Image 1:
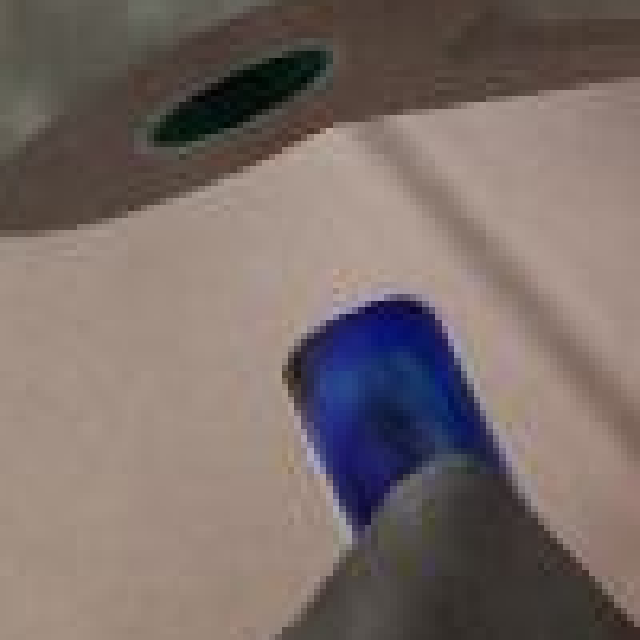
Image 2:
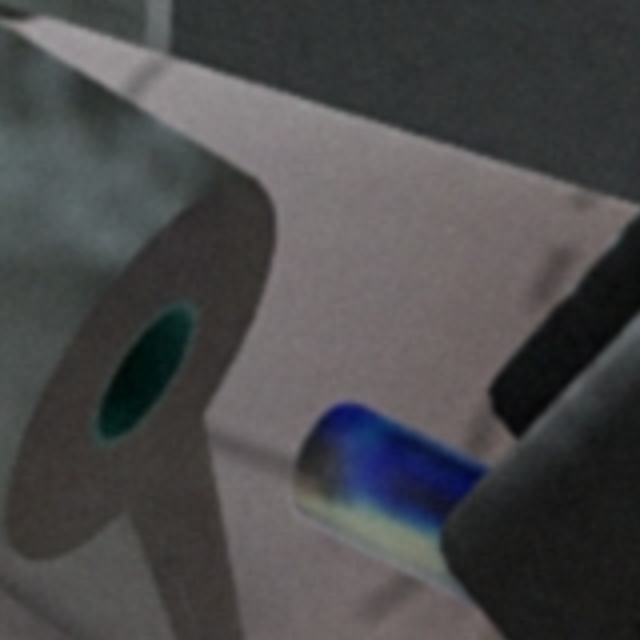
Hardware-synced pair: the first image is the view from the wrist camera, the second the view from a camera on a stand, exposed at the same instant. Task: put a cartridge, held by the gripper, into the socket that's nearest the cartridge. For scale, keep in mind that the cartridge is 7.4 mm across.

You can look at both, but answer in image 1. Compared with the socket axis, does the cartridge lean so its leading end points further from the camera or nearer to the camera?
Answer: further

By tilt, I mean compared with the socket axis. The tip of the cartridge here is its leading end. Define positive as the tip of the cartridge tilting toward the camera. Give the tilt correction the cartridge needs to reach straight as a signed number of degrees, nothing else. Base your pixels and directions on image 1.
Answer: 8.6

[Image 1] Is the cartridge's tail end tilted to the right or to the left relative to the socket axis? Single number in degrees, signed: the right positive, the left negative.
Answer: -0.6

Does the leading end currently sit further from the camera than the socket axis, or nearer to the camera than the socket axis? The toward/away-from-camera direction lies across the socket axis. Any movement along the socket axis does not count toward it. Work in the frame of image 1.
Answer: nearer

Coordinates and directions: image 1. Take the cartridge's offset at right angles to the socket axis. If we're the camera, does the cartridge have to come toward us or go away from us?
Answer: away from us
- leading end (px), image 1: (351, 333)
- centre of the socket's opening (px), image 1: (241, 98)
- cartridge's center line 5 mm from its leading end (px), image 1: (398, 434)
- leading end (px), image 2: (318, 455)
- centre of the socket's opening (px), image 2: (145, 374)
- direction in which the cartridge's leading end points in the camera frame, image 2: [-0.81, -0.38, 0.44]
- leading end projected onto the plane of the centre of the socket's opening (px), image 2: (152, 348)
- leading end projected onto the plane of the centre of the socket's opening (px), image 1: (234, 89)

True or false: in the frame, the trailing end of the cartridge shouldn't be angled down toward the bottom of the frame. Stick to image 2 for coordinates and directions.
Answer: False
